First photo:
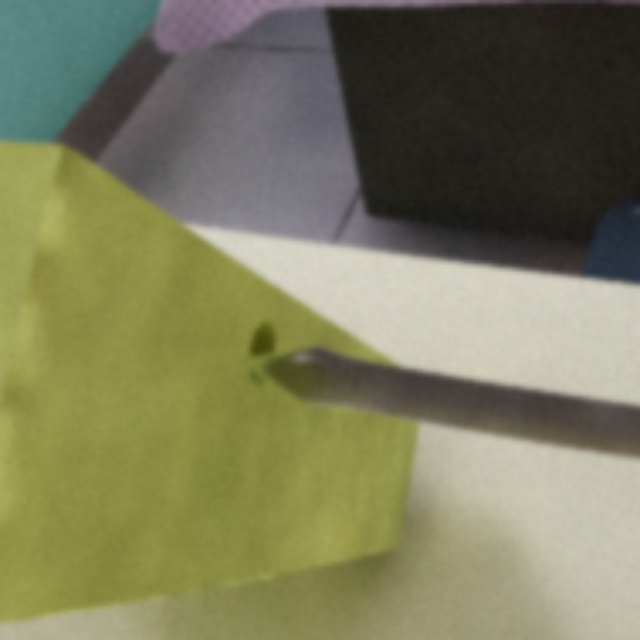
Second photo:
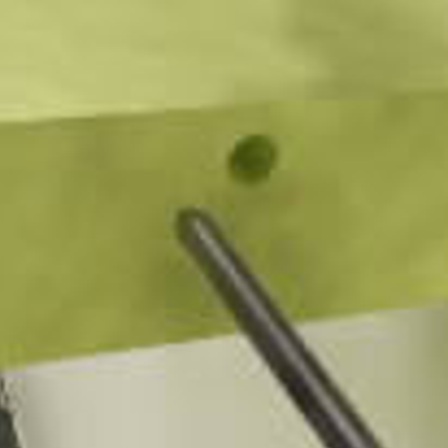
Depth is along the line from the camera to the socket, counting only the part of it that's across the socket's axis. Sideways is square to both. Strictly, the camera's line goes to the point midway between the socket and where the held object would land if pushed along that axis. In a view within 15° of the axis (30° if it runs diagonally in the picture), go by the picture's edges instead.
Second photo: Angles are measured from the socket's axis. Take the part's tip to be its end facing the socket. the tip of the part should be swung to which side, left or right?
left
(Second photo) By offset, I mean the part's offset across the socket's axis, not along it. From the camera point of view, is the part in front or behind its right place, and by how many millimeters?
In front, 6.1 mm
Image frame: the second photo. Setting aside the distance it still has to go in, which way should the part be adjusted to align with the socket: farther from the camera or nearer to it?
Farther
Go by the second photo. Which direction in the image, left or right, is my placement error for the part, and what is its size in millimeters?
Left, 8.2 mm
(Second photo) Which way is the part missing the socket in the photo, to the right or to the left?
It's missing it to the left.
